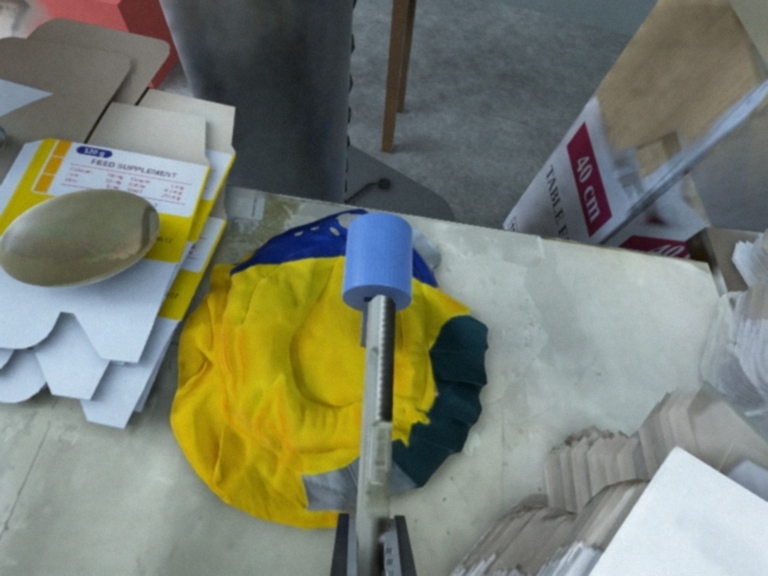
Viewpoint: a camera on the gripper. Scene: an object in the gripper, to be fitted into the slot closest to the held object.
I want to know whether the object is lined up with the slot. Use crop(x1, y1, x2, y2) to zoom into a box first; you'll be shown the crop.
crop(290, 260, 430, 400)
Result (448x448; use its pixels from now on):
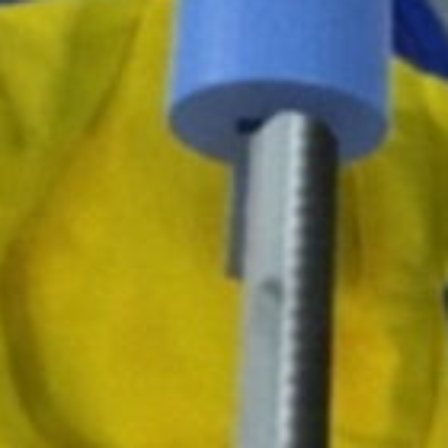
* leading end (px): (296, 119)
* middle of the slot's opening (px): (277, 128)
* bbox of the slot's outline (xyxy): [234, 118, 321, 139]
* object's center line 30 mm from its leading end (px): (285, 354)
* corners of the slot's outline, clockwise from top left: (237, 118), (321, 124), (317, 139), (234, 132)
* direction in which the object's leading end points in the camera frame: [0.04, -0.92, 0.40]
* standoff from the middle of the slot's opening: 0.0022 m
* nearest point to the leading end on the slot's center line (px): (277, 144)
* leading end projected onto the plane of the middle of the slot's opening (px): (296, 104)
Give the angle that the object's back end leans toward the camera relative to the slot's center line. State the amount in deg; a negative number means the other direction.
-3.0
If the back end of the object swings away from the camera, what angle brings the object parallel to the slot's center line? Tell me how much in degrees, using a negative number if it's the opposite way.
-3.0
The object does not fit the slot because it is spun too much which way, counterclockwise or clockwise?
clockwise
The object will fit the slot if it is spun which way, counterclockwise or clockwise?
counterclockwise
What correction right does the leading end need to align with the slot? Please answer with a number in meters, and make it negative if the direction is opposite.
-0.0023
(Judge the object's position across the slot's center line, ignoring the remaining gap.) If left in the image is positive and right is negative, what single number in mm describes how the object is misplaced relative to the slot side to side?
-2.3 mm
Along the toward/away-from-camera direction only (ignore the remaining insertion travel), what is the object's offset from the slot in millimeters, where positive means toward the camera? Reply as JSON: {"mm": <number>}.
{"mm": 7.9}
